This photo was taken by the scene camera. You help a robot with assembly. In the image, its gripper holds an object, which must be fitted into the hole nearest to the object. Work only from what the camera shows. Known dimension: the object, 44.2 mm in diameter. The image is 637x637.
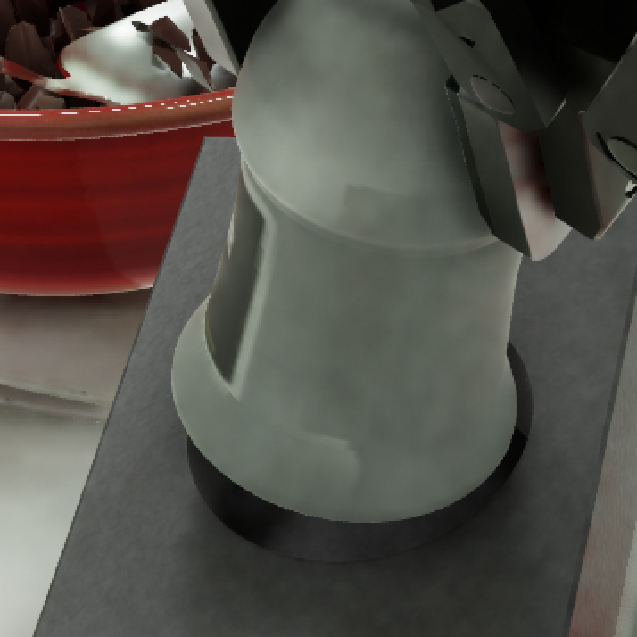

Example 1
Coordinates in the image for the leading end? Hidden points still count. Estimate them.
(342, 395)

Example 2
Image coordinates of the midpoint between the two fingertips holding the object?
(421, 115)

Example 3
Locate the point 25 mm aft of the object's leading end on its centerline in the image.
(372, 252)

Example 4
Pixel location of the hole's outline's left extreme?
(189, 466)

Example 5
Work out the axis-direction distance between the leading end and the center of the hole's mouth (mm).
7.3

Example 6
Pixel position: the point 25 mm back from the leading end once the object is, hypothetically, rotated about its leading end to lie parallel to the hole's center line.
(306, 264)

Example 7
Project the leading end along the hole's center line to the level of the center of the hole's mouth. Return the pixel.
(352, 431)

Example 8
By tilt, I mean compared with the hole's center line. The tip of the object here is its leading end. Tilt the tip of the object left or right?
Right

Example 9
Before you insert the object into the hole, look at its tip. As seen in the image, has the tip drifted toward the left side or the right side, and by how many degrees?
The left side, 19 degrees

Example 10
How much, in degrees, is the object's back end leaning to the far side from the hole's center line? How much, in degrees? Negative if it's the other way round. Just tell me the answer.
0

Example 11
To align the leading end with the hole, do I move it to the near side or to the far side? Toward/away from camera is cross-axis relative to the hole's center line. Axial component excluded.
far side

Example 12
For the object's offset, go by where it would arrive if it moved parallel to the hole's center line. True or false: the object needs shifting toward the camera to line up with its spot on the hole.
False

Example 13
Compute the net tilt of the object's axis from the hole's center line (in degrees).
19
